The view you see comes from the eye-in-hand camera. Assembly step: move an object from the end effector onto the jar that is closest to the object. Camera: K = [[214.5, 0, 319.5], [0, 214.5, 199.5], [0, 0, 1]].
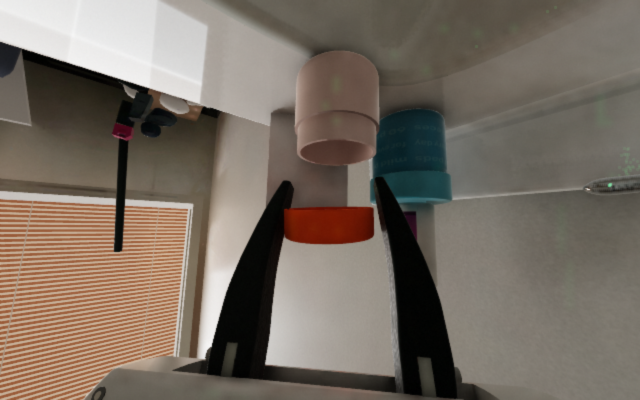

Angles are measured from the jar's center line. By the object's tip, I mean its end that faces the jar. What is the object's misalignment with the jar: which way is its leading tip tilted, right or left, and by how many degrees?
Left, 2 degrees
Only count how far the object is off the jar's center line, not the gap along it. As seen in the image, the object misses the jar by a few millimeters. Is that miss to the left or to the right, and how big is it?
To the left, 4.4 mm
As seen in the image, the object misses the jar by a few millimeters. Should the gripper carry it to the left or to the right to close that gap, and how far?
To the right, 4.4 mm
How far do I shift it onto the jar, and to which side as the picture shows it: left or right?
4.4 mm to the right
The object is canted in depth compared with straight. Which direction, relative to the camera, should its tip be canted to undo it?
Away from the camera
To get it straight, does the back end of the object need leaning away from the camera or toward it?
Toward the camera
